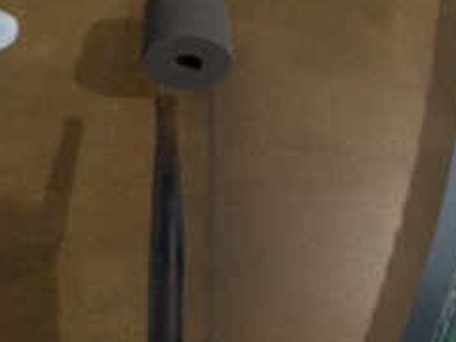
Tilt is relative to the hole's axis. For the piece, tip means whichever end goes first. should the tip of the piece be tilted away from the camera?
yes
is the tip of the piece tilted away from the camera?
no
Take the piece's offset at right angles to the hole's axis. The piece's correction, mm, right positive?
4.7 mm
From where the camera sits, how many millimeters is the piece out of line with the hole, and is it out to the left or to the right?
4.7 mm, to the left
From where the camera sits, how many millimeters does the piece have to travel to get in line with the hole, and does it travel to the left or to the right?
4.7 mm, to the right
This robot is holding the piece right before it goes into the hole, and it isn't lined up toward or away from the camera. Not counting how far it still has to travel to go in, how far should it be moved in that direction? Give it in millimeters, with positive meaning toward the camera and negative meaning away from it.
-3.1 mm
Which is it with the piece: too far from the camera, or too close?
Too close to the camera, 3.1 mm.
